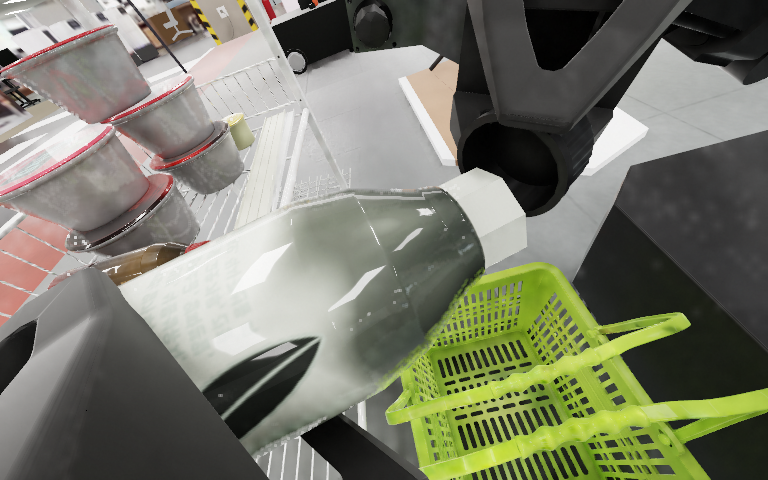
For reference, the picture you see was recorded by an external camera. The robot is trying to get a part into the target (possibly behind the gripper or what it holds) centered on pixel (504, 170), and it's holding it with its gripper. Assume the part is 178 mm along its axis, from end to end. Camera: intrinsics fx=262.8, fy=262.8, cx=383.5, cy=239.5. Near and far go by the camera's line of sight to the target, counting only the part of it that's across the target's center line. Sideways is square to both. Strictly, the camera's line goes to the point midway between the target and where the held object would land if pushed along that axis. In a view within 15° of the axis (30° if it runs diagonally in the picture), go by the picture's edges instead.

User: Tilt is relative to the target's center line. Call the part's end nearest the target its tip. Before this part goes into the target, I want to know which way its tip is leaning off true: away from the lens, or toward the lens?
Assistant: Toward the lens
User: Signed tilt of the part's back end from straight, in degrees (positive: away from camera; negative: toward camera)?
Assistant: +11°
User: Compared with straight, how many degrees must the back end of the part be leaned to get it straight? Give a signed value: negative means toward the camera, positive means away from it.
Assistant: -11°
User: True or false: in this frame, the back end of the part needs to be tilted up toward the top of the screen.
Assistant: False
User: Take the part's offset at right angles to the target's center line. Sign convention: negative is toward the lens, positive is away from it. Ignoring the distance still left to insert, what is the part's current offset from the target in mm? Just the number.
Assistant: 5
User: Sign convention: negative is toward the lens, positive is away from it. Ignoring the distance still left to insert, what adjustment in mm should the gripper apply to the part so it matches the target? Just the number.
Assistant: -5
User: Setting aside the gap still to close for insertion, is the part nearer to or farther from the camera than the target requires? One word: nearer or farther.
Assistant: farther
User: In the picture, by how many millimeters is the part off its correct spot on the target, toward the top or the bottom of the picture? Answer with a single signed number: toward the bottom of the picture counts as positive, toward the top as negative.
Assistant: +6 mm
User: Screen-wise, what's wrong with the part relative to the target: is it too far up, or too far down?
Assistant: It's too far down on the screen.
